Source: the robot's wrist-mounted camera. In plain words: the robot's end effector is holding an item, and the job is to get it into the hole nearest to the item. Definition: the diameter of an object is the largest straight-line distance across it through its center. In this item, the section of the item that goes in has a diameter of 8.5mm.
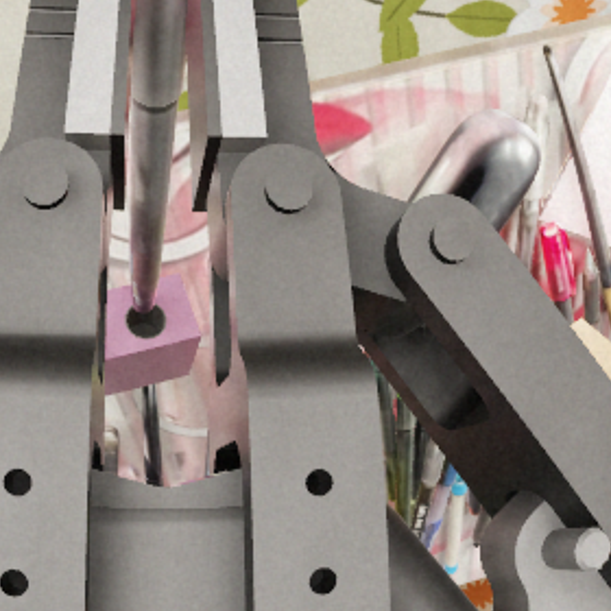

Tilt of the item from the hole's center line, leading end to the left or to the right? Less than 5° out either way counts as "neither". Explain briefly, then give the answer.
Leading end at (143, 304)
50 mm back along its center line: (146, 243)
If it were straight, that would be at (152, 231)
The difference has a component of 4.0 px to the left
At about 3.7 px/mm, that's 4.0 / 3.7 = 1.1 mm
Its back end leans asin(1.1 / 50) = 1° that way, so its leading end points to the right
Answer: neither

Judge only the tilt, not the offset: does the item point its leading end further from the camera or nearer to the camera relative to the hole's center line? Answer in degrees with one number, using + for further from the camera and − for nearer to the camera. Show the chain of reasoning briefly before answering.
Leading end at (143, 304)
50 mm back along its center line: (146, 243)
If it were straight, that would be at (152, 231)
The difference has a component of 12.5 px nearer to the camera
At about 3.22 px/mm, that's 12.5 / 3.22 = 3.9 mm
Its back end leans asin(3.9 / 50) = 4° that way, so its leading end points further from the camera
Answer: +4

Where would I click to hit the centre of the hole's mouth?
(145, 320)

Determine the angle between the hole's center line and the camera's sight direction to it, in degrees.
23°

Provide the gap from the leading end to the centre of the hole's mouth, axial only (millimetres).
11.3 mm

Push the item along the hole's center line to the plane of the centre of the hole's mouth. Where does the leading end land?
(141, 317)

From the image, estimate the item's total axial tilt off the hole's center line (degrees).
5°
